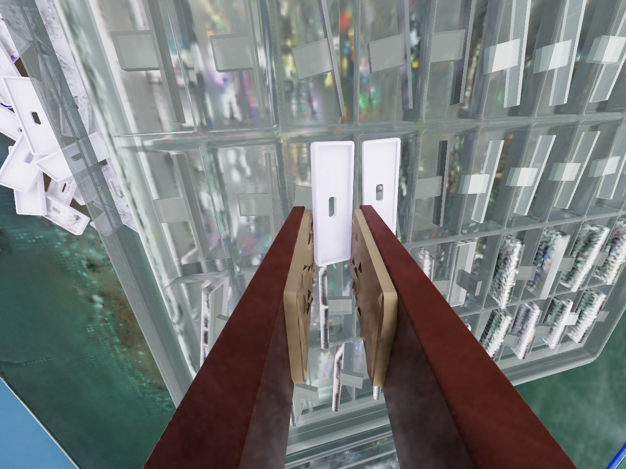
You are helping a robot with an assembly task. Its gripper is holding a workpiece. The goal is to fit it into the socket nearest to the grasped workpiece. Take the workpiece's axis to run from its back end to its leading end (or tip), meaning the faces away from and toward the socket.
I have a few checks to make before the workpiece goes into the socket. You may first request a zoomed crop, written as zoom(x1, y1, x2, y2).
zoom(220, 70, 470, 320)
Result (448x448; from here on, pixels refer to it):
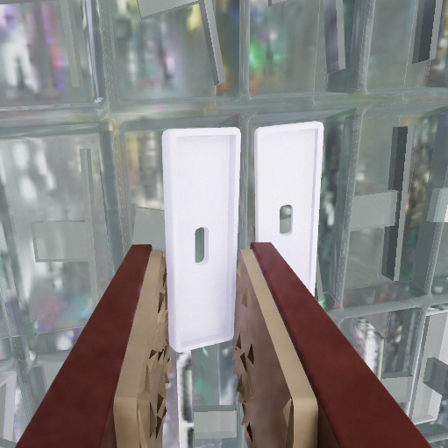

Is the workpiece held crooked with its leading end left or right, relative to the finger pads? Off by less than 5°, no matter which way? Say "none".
left

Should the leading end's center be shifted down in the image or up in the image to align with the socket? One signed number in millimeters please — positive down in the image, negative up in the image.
0.5

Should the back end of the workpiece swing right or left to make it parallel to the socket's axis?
left

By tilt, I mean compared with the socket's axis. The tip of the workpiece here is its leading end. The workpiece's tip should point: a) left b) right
b

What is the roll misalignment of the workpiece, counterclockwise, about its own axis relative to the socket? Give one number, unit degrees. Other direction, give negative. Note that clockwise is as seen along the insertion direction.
-1

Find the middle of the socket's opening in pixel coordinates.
(186, 236)

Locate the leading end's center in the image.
(197, 244)

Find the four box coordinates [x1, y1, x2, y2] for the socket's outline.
[119, 114, 239, 340]

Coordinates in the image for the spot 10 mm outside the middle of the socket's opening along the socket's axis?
(201, 248)

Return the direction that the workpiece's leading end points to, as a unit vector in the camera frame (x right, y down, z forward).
[-0.39, -0.32, 0.86]

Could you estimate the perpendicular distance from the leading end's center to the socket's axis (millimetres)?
0.6 mm
